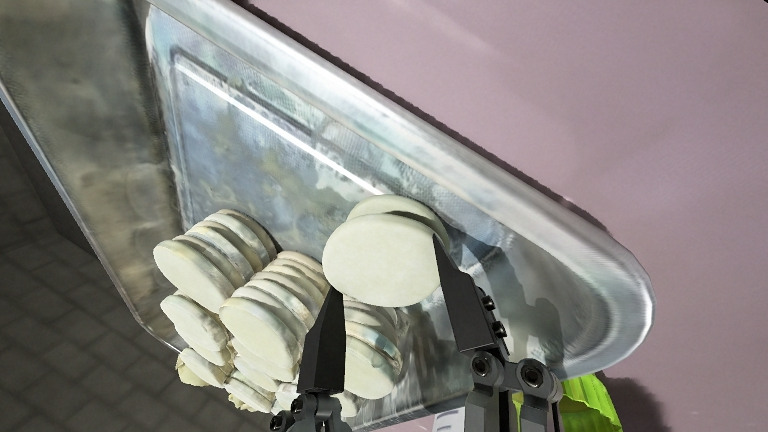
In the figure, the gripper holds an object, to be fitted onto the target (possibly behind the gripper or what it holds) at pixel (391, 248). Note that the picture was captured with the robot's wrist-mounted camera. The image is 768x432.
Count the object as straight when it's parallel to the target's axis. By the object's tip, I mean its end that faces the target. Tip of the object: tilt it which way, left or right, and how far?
15° to the right
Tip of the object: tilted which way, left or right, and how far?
15° to the left
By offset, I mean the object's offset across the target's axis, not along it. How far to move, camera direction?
1.9 mm away from the camera.
